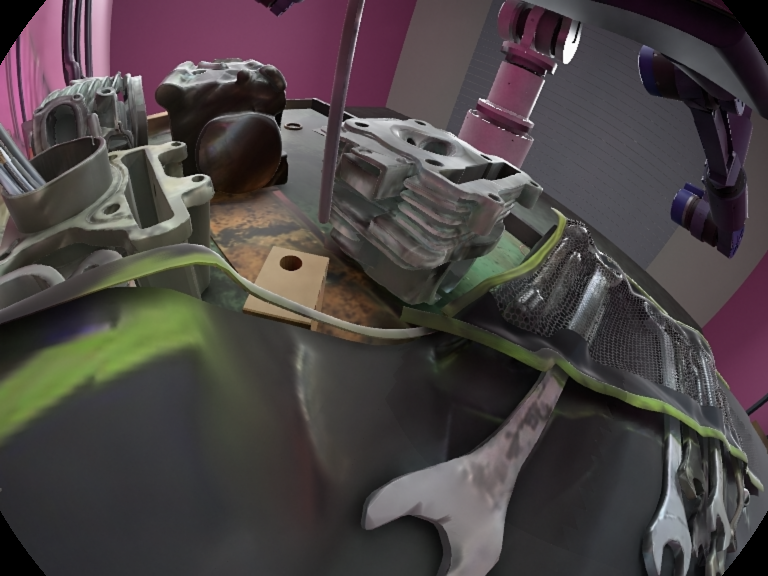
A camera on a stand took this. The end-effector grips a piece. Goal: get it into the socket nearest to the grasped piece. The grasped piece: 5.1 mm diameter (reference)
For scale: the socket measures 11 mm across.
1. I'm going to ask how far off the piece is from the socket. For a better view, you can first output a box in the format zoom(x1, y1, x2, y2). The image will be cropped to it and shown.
zoom(270, 160, 400, 290)
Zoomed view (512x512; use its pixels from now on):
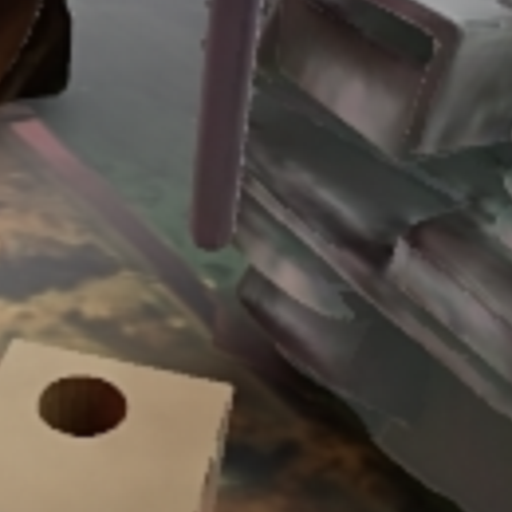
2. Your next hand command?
Tilt the piece's rear end 3° right and 5° away from the camera, pivoting on its leading end. Move the piece 13 mm left and 5 mm towards the camera. Then push it straight in.
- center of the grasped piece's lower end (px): (210, 238)
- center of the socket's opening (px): (82, 405)
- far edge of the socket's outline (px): (86, 375)
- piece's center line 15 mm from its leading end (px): (221, 127)
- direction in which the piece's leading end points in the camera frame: [-0.20, 0.63, 0.75]
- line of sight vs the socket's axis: 48°
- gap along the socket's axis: 23 mm
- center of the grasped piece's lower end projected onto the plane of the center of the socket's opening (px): (188, 390)
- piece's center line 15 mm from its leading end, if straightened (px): (229, 122)
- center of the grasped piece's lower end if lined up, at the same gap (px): (93, 249)
